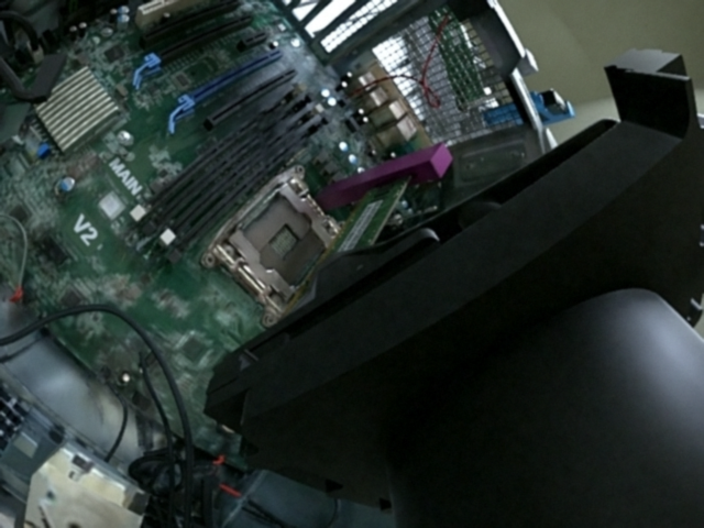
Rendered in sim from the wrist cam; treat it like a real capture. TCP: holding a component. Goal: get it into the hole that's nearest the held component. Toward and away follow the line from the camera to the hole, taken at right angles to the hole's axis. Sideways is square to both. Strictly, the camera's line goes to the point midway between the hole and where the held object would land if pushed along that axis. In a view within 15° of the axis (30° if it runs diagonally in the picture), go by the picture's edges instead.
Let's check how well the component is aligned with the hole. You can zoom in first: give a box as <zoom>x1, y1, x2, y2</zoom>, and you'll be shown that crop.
<zoom>310, 140, 460, 290</zoom>
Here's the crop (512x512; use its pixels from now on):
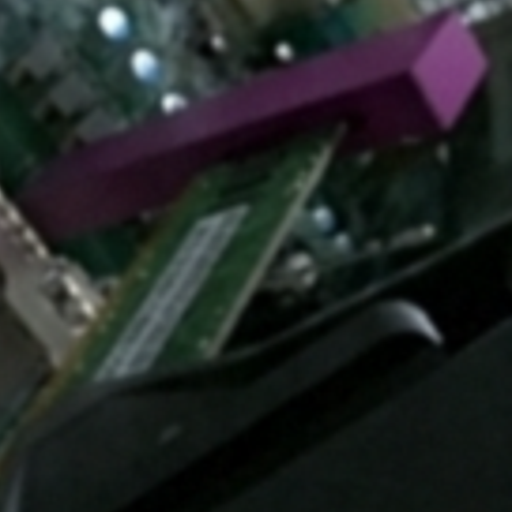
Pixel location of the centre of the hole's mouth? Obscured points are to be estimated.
(288, 141)
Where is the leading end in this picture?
(267, 152)
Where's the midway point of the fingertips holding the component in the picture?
(69, 423)
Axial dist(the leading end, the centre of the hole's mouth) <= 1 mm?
no
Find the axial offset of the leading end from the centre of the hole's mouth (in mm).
4.8
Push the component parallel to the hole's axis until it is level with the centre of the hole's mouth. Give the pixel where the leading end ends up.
(280, 136)
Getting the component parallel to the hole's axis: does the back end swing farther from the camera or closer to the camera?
farther
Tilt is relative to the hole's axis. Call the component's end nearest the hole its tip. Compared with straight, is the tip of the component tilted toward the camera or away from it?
The tip is tilted 6° away from the camera.
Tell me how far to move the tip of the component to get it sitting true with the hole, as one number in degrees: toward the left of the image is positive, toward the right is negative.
-4°
